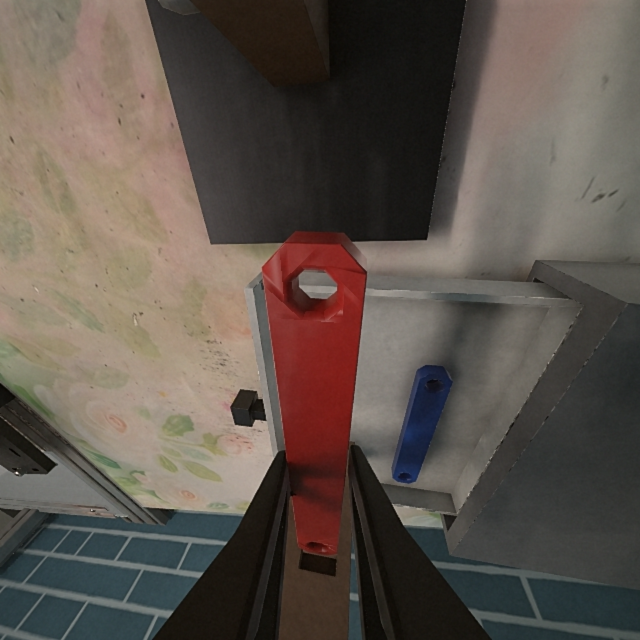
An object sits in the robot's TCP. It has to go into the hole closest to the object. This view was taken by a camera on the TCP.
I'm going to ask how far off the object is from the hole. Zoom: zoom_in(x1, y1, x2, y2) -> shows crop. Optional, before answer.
zoom_in(220, 410, 400, 590)
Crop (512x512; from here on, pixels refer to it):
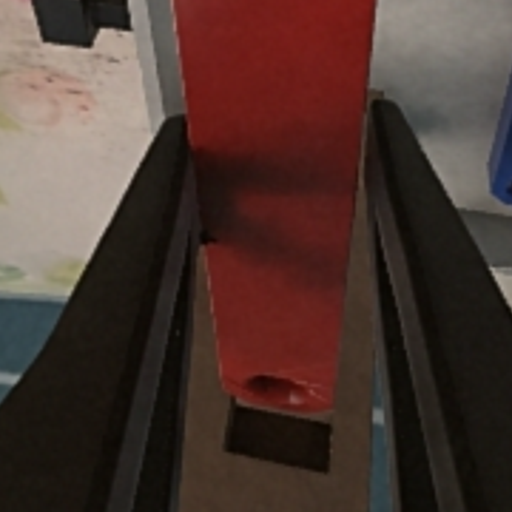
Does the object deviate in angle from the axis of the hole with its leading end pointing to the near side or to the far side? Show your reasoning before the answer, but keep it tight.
Leading end at (280, 377)
50 mm back along its center line: (279, 254)
If it were straight, that would be at (278, 243)
The difference has a component of 10.3 px to the near side
At about 7.57 px/mm, that's 10.3 / 7.57 = 1.4 mm
Its back end leans asin(1.4 / 50) = 2° that way, so its leading end points to the far side
So: far side
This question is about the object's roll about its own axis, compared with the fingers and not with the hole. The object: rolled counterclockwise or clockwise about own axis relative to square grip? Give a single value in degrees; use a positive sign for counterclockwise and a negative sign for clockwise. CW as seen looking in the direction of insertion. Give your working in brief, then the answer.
Across its leading end, its midline runs from (246, 371) to (315, 384)
Square in the fingers, that would run from (246, 378) to (315, 377)
So it's rolled about 9° clockwise
So: -9
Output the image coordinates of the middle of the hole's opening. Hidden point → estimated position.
(279, 427)
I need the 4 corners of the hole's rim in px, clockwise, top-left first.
(233, 383), (333, 404), (328, 474), (221, 451)
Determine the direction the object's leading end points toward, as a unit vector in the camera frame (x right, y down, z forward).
[0.00, 0.85, 0.53]
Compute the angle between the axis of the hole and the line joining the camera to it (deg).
15 degrees
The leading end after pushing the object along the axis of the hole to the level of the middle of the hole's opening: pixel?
(281, 428)
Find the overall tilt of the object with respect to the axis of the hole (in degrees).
2 degrees
